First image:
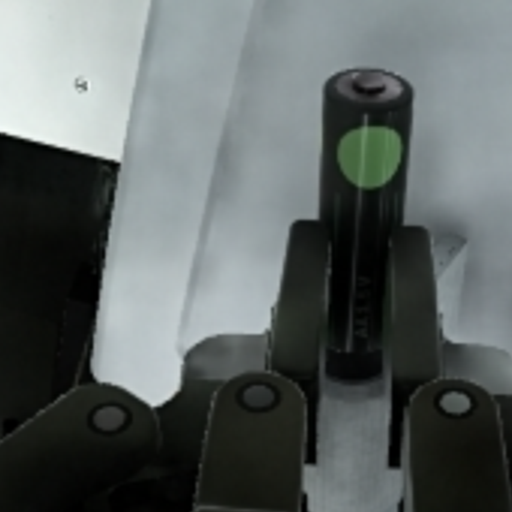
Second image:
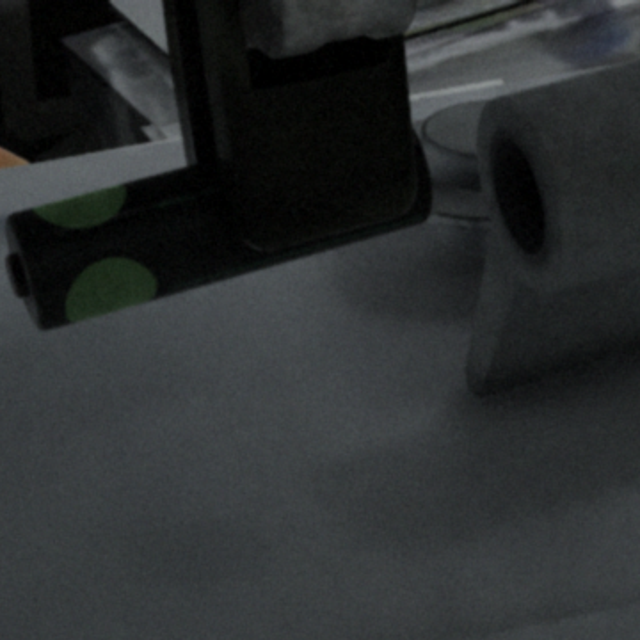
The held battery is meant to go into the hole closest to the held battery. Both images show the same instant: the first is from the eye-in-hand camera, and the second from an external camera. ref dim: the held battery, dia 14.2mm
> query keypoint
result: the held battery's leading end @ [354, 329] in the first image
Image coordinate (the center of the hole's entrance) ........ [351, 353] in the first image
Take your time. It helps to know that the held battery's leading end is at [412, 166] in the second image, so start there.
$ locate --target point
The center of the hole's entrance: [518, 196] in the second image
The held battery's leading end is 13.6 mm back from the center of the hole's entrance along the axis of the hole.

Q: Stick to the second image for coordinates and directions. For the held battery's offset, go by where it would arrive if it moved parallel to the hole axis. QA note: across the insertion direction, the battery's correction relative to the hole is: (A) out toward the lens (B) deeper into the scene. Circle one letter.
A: B
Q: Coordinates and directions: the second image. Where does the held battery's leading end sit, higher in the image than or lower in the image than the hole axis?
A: higher
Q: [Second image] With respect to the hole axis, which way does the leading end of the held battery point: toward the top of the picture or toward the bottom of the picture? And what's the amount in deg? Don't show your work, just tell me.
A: 0 degrees
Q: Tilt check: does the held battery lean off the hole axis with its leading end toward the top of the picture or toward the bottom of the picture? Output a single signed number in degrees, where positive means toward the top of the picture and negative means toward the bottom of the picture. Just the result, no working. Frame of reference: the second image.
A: 0
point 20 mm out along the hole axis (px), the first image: [356, 274]
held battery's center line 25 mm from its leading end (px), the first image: [360, 217]
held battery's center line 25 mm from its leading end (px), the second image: [220, 219]
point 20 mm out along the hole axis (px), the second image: [371, 237]
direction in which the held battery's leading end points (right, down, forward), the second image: [0.92, -0.28, 0.29]
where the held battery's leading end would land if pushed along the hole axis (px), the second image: [513, 138]
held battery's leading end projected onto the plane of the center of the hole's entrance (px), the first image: [351, 382]
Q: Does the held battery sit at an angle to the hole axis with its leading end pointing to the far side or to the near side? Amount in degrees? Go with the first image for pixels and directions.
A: 0 degrees
